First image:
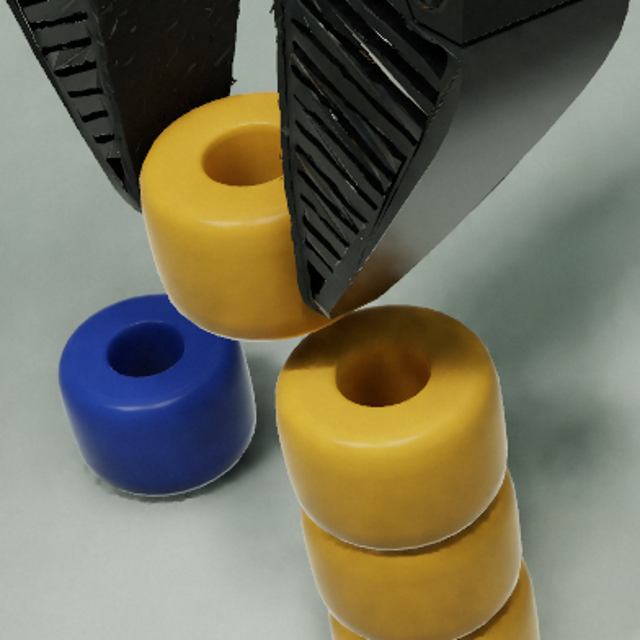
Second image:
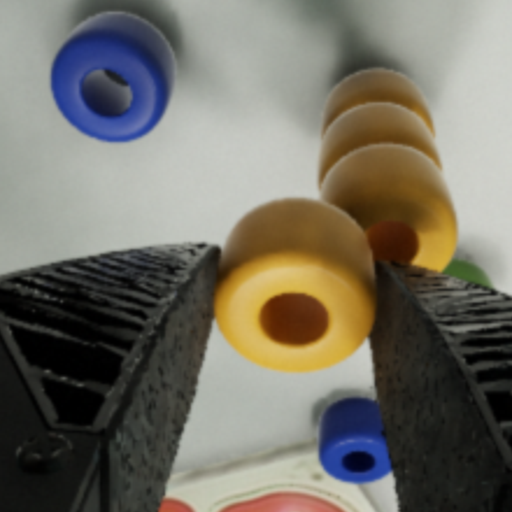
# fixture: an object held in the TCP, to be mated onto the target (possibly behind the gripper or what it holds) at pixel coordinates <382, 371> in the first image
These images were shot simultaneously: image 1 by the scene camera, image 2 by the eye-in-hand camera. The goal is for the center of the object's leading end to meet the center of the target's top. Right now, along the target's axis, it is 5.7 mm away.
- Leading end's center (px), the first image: (275, 275)
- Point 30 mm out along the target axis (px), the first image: (348, 180)
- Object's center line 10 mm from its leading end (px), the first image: (262, 213)
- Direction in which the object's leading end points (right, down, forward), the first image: [0.07, 0.68, 0.73]
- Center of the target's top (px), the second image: (388, 246)
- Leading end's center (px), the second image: (296, 253)
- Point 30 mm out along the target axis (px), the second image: (404, 356)
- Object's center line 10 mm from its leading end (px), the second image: (295, 286)
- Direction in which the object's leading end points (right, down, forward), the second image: [0.05, -0.59, 0.81]
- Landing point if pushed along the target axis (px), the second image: (297, 236)
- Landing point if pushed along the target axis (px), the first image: (283, 309)

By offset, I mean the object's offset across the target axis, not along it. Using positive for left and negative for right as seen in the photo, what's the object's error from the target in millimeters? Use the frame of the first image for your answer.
+11 mm

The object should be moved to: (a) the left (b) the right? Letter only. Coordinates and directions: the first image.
b

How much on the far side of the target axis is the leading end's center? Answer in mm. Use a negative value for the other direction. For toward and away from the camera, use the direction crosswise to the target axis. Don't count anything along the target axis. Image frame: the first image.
15

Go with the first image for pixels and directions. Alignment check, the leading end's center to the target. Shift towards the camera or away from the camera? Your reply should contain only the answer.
Towards

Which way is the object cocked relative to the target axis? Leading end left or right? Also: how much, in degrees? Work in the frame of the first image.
0°

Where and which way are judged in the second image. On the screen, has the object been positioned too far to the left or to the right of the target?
It has been positioned too far to the left.

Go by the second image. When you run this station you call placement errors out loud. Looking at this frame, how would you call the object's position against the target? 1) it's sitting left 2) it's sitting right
1

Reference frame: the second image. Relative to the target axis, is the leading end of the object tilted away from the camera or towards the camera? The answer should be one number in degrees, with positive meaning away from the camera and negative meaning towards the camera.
1
